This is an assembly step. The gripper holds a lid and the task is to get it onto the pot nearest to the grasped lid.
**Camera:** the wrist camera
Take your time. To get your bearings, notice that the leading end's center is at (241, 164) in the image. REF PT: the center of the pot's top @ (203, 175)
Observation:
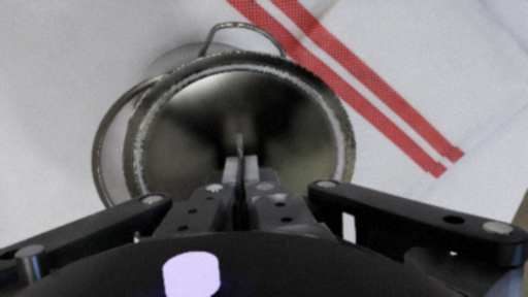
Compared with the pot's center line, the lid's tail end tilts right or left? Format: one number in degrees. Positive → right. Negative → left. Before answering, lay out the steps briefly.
Leading end at (241, 164)
10 mm back along its center line: (242, 175)
If it were straight, that would be at (242, 175)
The difference has a component of 0.3 px right
At about 2.41 px/mm, that's 0.3 / 2.41 = 0.1 mm
Its tail end leans asin(0.1 / 10) = 1° that way, so its leading end points left
So: 1

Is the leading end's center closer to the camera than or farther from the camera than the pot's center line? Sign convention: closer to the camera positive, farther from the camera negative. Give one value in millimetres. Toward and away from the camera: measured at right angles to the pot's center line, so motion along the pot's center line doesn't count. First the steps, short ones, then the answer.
Leading end at (241, 164), pot at (203, 175)
Gap along the axis ≈ 1.6 mm
Pushed straight on, it lands at (241, 162)
Its miss has a component of 13.6 px closer to the camera
Scale that way ≈ 1.97 px/mm
Offset = 13.6 / 1.97 = 6.9 mm
So: 6.9

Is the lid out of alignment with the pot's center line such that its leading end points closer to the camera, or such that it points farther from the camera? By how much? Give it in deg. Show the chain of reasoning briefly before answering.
If it were straight, the lid would be seen about 29° from end-on
It's seen about 28° from end-on
Its tail end leans 29 - 28 = 1° closer to the camera, so its leading end points farther from the camera
So: Farther, 1°

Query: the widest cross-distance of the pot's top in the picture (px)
221 px

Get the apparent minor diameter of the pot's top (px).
190 px

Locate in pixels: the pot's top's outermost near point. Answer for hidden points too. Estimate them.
(204, 67)

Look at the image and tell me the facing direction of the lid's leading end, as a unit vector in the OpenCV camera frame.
[-0.09, -0.43, 0.90]
